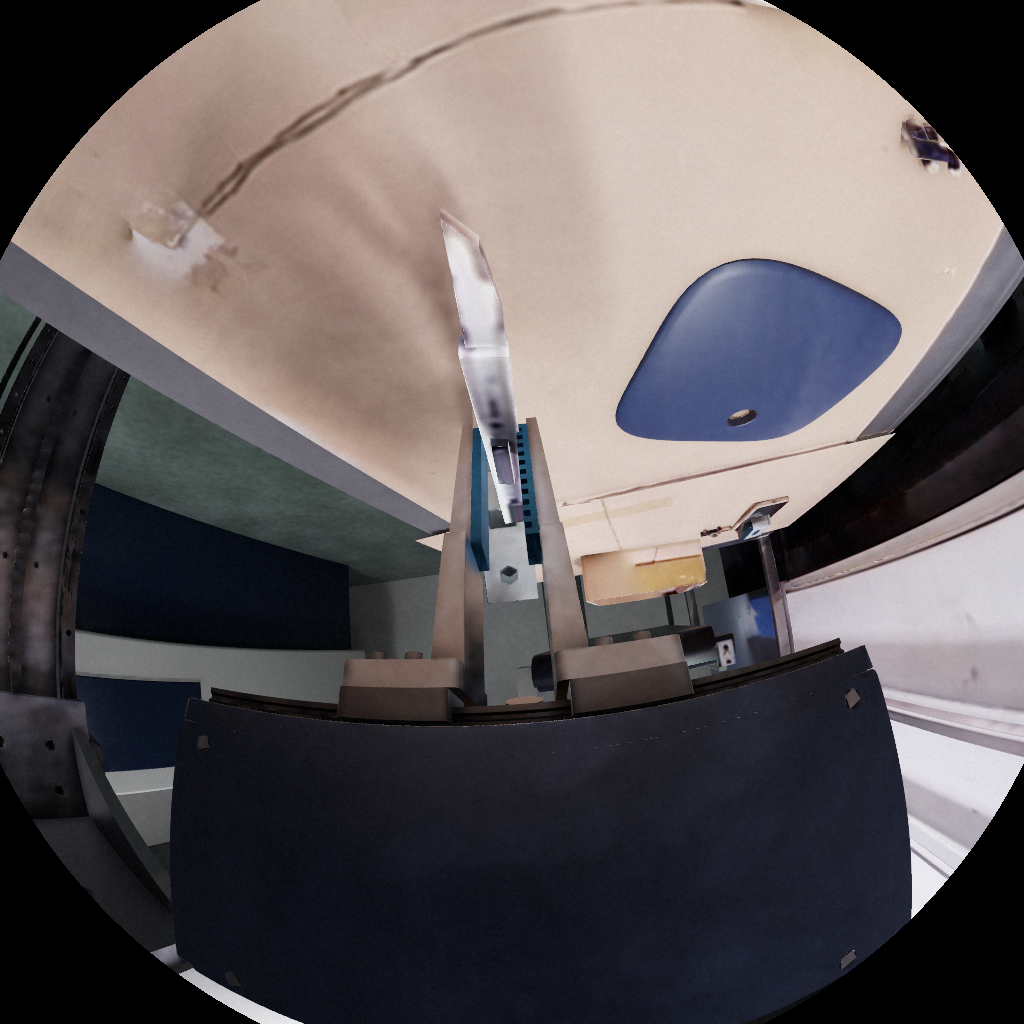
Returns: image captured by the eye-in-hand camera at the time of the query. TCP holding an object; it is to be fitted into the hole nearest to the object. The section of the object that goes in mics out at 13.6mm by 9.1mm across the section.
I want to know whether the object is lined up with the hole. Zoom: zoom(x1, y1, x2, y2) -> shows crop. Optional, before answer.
zoom(460, 470, 570, 580)
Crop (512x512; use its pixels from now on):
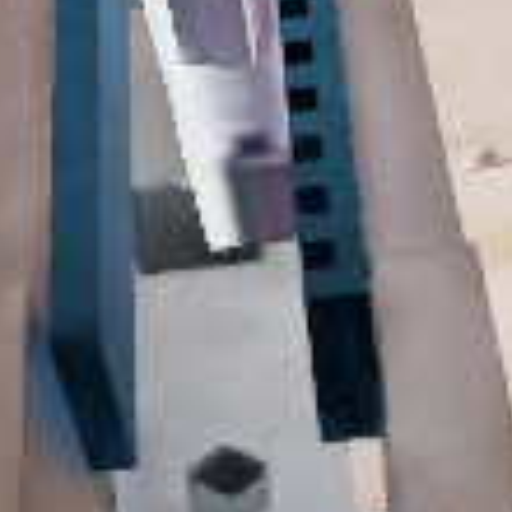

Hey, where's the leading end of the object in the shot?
(265, 211)

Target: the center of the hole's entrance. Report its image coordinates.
(197, 223)

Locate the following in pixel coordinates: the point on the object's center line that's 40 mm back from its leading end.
(238, 60)

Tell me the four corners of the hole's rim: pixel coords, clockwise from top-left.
(127, 184), (257, 170), (268, 262), (138, 277)

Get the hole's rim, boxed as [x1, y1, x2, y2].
[127, 170, 268, 277]

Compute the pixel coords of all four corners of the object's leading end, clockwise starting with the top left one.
(204, 182), (319, 170), (326, 241), (210, 253)

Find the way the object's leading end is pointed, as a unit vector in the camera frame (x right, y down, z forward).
[0.07, 0.37, 0.93]

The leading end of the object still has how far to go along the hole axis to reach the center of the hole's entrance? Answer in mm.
Unclear from nearly end-on: roughly 0 to 14 mm. A look from the side would help.

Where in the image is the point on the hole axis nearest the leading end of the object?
(197, 223)

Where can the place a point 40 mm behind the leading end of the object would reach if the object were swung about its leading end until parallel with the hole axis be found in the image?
(275, 203)

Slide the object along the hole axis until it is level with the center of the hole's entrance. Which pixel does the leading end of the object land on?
(263, 212)

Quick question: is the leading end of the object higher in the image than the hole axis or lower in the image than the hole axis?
Higher

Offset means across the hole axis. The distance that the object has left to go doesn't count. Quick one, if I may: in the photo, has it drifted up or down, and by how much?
Up, 1.3 mm

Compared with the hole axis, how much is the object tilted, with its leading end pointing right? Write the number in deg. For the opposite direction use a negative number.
5

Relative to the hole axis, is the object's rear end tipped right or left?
Left

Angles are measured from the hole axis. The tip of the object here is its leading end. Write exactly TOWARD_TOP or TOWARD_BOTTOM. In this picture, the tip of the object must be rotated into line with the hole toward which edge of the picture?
TOWARD_TOP

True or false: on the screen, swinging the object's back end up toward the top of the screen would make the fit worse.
True

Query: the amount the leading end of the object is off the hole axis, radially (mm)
7.9 mm
